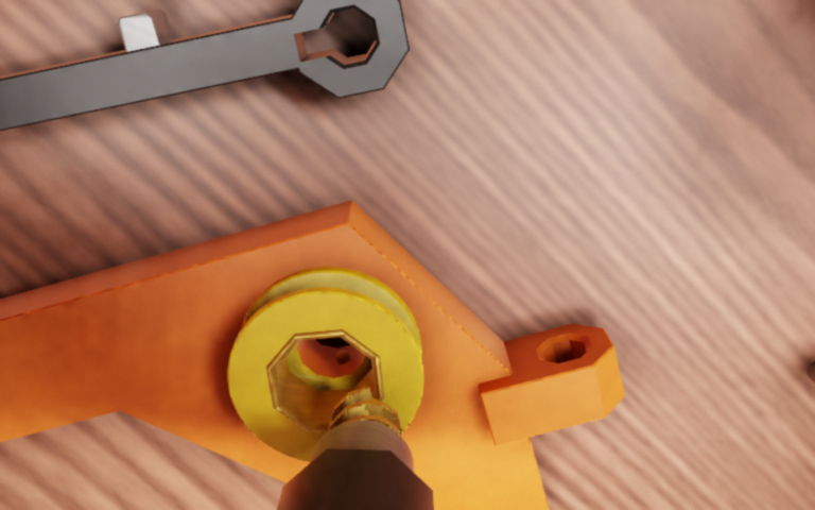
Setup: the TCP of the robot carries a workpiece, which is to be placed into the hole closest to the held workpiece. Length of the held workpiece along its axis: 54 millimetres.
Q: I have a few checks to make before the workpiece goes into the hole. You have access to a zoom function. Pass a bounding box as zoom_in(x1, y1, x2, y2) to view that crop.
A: zoom_in(260, 210, 560, 510)
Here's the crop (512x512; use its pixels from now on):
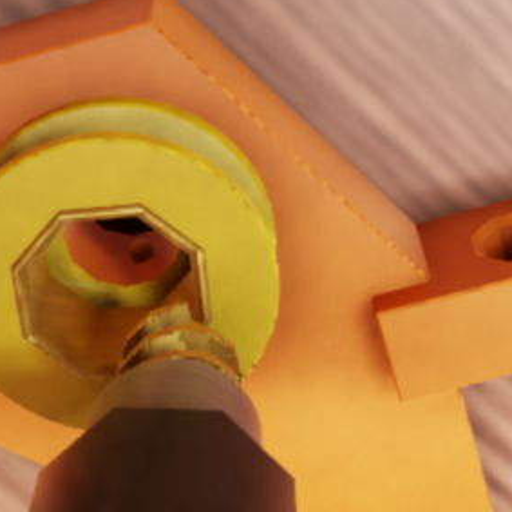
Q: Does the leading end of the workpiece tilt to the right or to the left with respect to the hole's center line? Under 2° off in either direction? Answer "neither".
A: neither
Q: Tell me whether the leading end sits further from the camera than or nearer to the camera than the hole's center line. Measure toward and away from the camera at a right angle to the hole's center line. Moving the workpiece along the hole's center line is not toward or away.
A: further
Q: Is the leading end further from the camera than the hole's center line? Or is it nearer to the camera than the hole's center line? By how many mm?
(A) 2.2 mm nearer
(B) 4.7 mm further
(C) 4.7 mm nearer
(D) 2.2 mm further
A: B
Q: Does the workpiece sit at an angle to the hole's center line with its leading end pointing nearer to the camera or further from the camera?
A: further
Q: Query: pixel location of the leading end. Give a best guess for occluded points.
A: (181, 353)
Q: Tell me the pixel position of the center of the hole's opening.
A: (111, 295)
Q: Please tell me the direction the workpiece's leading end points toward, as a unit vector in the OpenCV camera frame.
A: [-0.01, -0.28, 0.96]
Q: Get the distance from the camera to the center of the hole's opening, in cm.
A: 13.6 cm
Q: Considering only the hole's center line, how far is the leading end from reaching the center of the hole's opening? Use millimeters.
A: 2.0 mm
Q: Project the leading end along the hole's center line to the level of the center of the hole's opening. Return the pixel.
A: (182, 342)
